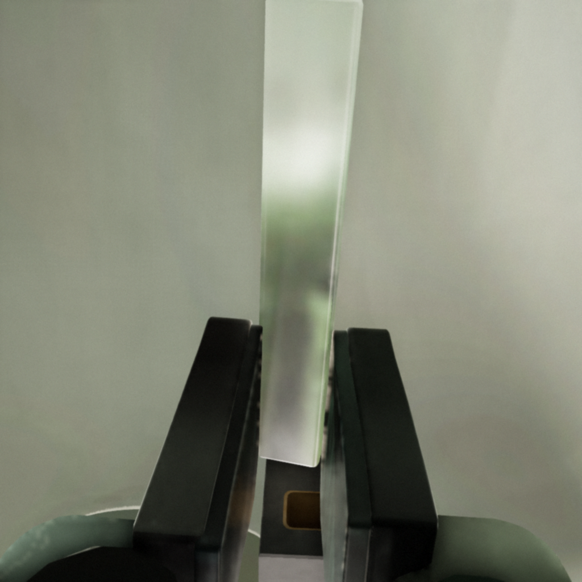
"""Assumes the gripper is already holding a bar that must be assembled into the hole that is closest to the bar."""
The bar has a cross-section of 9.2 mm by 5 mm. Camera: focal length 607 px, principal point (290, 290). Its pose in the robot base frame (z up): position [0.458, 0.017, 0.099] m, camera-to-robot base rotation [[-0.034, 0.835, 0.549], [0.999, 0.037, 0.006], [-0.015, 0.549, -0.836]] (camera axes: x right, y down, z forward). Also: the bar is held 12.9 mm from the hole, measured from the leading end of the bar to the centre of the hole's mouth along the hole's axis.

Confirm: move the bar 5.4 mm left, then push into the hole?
No. That move goes the wrong way. Swing the bar's back end 4 degrees to the near side, pivoting on its leading end. Twist it 11 degrees counterclockwise, as seen from its back end. Move the bar 5.4 mm right. Then slide it straight in.
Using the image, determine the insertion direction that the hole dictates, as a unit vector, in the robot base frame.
[1.00, 0.00, 0.00]
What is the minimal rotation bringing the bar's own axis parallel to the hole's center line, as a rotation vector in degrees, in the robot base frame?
[0, 4, 0]
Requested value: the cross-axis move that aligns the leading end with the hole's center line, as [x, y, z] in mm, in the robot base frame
[0.0, 5.4, 0.3]
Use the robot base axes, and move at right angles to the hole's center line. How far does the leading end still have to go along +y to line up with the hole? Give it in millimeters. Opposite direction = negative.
+5.4
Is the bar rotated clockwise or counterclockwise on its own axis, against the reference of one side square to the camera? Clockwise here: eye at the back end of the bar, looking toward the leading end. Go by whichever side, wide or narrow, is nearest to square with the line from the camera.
clockwise
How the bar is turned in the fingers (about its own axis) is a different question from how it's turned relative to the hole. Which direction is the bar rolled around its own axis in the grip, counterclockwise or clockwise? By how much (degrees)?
clockwise, 11 degrees
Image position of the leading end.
(289, 451)
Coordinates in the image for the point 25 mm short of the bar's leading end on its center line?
(297, 305)
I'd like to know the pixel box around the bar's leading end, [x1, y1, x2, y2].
[254, 434, 323, 470]
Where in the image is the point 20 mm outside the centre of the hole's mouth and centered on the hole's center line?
(329, 419)
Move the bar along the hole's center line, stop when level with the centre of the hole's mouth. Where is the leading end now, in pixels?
(287, 507)
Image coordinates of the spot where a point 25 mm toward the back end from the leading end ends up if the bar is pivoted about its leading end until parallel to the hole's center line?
(296, 313)
